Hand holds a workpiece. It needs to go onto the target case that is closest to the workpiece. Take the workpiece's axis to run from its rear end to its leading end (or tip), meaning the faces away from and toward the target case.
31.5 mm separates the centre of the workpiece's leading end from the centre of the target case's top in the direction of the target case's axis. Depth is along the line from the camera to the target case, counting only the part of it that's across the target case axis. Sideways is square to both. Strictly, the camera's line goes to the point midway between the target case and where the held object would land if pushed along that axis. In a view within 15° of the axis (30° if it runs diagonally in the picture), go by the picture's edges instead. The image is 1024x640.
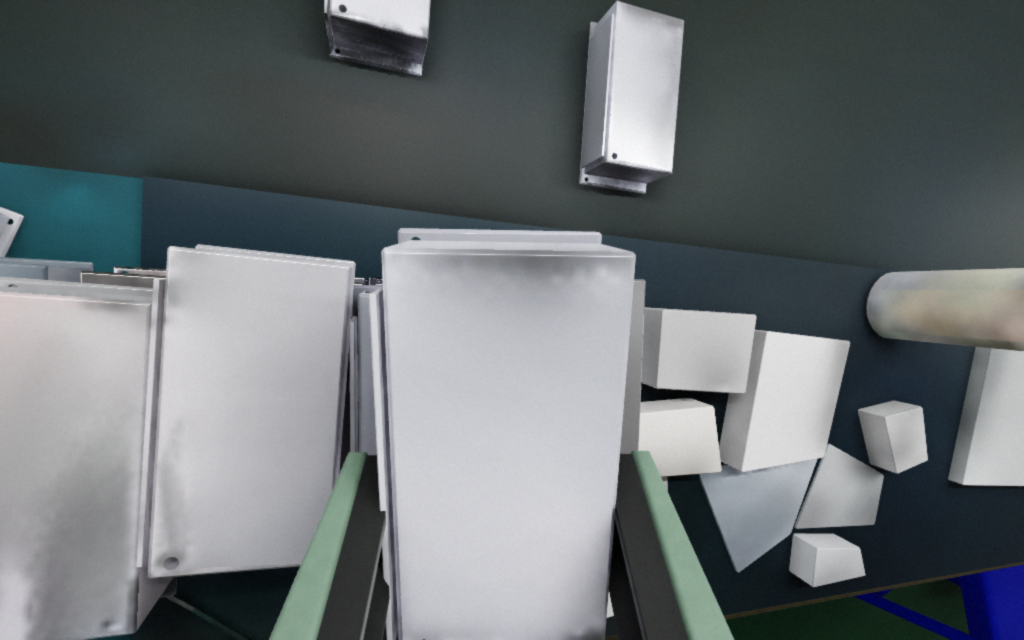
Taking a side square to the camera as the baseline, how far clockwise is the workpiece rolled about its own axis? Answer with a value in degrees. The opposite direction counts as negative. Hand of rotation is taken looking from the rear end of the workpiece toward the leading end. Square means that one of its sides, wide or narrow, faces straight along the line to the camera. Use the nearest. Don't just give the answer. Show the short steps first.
Across its leading end, its midline runs from [404, 423] to [589, 423]
Square to the camera, that would run from [405, 427] to [589, 419]
So it's rolled about 3° clockwise
Answer: +3
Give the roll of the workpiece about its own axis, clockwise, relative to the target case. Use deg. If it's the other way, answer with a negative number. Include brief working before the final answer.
Across its leading end, its midline runs from [404, 423] to [589, 423]
Matched to the target case, that would run from [404, 421] to [589, 425]
So it's rolled about 1° counterclockwise
Answer: -1
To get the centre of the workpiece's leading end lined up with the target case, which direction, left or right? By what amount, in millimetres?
left, 20.0 mm
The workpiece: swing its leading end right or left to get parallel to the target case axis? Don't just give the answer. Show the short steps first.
Leading end at [498, 423]
30 mm back along its center line: [500, 483]
If it were straight, that would be at [533, 461]
The difference has a component of 39.2 px left
At about 4.49 px/mm, that's 39.2 / 4.49 = 8.7 mm
Its rear end leans asin(8.7 / 30) = 17° that way, so its leading end points right
Answer: left
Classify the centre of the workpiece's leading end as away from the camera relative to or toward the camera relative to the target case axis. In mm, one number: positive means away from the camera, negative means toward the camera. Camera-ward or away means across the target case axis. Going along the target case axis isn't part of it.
-3.8
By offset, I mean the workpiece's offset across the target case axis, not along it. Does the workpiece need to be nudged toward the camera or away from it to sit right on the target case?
Away from it
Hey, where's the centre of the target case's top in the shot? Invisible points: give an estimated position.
[431, 438]
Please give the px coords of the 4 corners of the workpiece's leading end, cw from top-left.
[397, 228], [601, 231], [579, 582], [410, 585]
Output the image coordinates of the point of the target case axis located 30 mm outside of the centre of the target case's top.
[444, 472]
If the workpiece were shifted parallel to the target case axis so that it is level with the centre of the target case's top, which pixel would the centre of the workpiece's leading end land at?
[474, 398]
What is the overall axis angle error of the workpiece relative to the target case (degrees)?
17°
